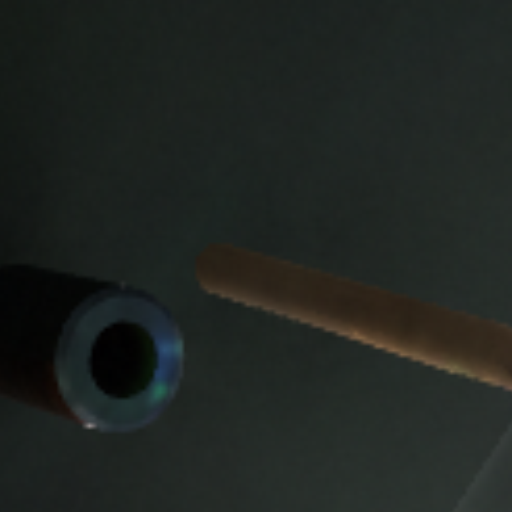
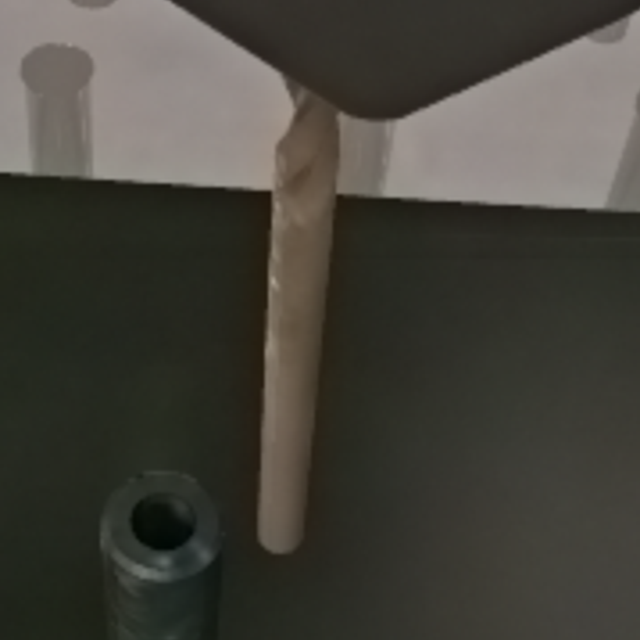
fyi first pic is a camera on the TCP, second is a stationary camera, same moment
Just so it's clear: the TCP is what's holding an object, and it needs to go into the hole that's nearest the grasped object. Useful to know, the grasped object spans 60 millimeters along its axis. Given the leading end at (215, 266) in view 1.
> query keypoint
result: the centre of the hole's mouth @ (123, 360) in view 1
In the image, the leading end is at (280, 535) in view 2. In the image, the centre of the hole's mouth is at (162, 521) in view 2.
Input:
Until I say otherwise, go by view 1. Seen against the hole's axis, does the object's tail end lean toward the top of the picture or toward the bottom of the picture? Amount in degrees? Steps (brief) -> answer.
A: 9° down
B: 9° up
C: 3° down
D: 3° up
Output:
Leading end at (215, 266)
20 mm back along its center line: (413, 328)
If it were straight, that would be at (411, 302)
The difference has a component of 25.0 px toward the bottom of the picture
At about 25.64 px/mm, that's 25.0 / 25.64 = 1.0 mm
Its tail end leans asin(1.0 / 20) = 3° that way, so its leading end points toward the top of the picture
Answer: C
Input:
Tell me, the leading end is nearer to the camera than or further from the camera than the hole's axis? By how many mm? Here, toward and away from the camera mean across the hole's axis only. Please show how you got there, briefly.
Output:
View 1: leading end at (215, 266), hole at (123, 360)
View 2: leading end at (280, 535), hole at (162, 521)
Let g be the gap along the axis, d the offset away from view 1's camera, and s the offset downward in view 1
s ≈ -4.9 mm
In view 1 it looks 3.1 mm out along the axis: 0.39 g + 0.92 d + 0.04 s = 3.1
In view 2 it looks -0.6 mm out along the axis: 0.47 g - 0.79 d - 0.4 s = -0.6
Solving: g = 0.3 mm, d = 3.4 mm
Answer: 3.4 mm further
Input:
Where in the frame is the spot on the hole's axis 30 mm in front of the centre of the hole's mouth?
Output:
(426, 442)
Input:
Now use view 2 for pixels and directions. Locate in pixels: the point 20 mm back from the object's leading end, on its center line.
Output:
(294, 322)
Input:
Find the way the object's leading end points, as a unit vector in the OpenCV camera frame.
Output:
[-0.04, 0.65, 0.76]
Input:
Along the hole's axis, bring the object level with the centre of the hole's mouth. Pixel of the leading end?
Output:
(279, 538)
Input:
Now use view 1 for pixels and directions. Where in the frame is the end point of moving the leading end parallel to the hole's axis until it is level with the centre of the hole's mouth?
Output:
(212, 266)
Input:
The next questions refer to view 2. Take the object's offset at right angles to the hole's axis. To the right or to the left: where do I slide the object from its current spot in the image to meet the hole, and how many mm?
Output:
To the left, 6.0 mm
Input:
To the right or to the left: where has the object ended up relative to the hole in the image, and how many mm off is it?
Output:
To the right, 6.0 mm
